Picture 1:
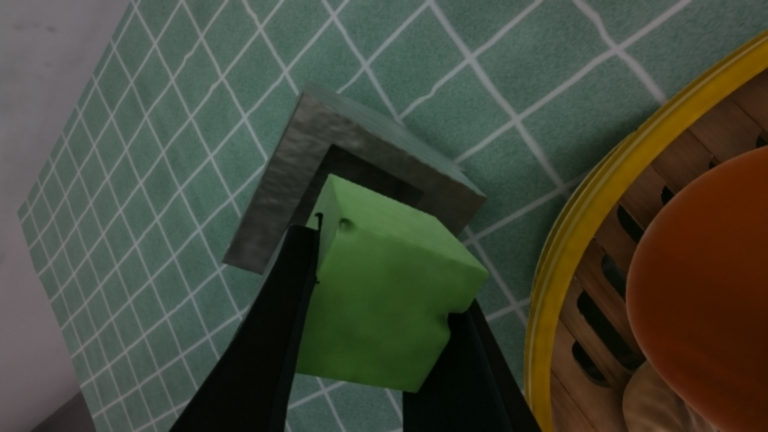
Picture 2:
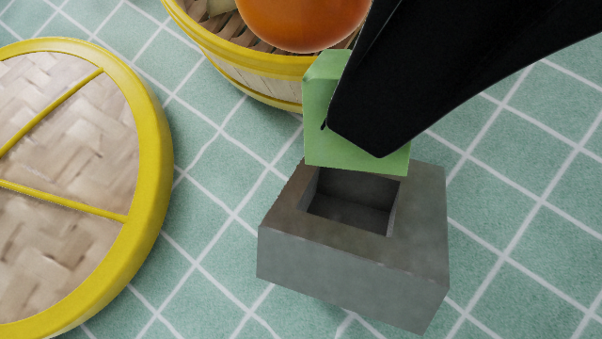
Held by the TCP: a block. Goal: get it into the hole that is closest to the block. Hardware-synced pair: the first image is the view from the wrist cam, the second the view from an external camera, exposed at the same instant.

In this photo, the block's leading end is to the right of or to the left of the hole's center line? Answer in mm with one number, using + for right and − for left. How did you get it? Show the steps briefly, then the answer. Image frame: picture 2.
Leading end at (360, 147), hole at (351, 194)
Gap along the axis ≈ 23.6 mm
Pushed straight in, it lands at (348, 195)
Its miss has a component of 2.6 px left
Scale that way ≈ 2.43 px/mm
Offset = 2.6 / 2.43 = 1.1 mm
=> -1.1
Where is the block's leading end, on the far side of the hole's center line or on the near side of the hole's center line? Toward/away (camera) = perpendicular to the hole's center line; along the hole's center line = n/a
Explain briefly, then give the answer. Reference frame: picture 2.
Picture 2: leading end at (360, 147), hole at (351, 194)
Picture 1: leading end at (360, 248), hole at (354, 213)
Let g be the gap along the axis, d the offset away from picture 2's camera, and s the offset to the right in picture 2
s ≈ -1.1 mm
In picture 2 it looks 17.9 mm out along the axis: 0.8 g + 0.61 d = 17.9
In picture 1 it looks -0.5 mm across the axis (right is positive): 0.81 d - 0.59 s = -0.5
Solving: g = 23.5 mm, d = -1.4 mm
=> Near side
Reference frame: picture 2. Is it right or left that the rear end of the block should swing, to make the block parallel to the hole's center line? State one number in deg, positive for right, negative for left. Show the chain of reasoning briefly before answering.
Leading end at (360, 147)
10 mm back along its center line: (361, 122)
If it were straight, that would be at (365, 123)
The difference has a component of 4.2 px left
At about 2.81 px/mm, that's 4.2 / 2.81 = 1.5 mm
Its rear end leans asin(1.5 / 10) = 9° that way, so its leading end points right
=> 9
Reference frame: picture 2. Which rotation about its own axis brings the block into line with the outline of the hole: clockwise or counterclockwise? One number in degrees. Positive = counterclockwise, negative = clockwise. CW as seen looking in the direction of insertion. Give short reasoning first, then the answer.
Across its leading end, its midline runs from (315, 143) to (407, 151)
Matched to the hole, that would run from (316, 141) to (407, 152)
So it's rolled about 4° counterclockwise
=> -4
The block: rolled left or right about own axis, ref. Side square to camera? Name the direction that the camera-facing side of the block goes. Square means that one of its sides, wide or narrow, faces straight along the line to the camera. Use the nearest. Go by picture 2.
Left
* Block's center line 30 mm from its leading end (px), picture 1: (386, 316)
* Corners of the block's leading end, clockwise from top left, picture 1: (328, 171), (436, 216), (385, 309), (280, 282)
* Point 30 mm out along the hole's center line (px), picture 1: (366, 266)
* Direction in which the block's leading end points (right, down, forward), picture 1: [-0.24, -0.37, 0.90]
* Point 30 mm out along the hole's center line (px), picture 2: (367, 130)
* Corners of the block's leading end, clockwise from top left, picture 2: (324, 124), (408, 130), (407, 177), (304, 166)
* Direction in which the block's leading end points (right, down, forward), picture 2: [0.04, 0.84, 0.54]
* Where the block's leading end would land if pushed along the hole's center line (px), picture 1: (352, 209)
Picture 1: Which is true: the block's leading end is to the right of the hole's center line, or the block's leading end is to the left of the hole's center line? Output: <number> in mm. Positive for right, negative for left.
-0.5
